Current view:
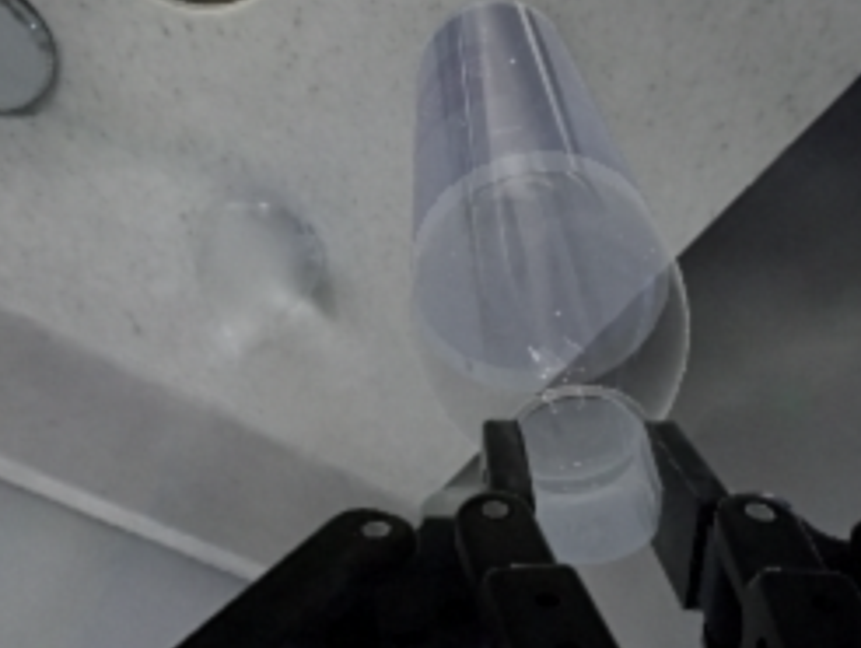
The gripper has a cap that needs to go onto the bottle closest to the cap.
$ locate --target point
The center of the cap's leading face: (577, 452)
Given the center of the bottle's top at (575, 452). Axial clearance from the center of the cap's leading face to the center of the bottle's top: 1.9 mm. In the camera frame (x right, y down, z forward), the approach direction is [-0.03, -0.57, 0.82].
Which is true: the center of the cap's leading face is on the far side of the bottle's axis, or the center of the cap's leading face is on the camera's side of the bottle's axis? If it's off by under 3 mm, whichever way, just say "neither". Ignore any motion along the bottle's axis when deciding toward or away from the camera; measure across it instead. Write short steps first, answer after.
Leading end at (577, 452), bottle at (575, 452)
Gap along the axis ≈ 1.9 mm
Pushed straight on, it lands at (576, 446)
Its miss has a component of 5.9 px towards the camera
Scale that way ≈ 3.47 px/mm
Offset = 5.9 / 3.47 = 1.7 mm
Final answer: neither
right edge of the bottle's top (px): (654, 436)
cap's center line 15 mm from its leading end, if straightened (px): (589, 505)
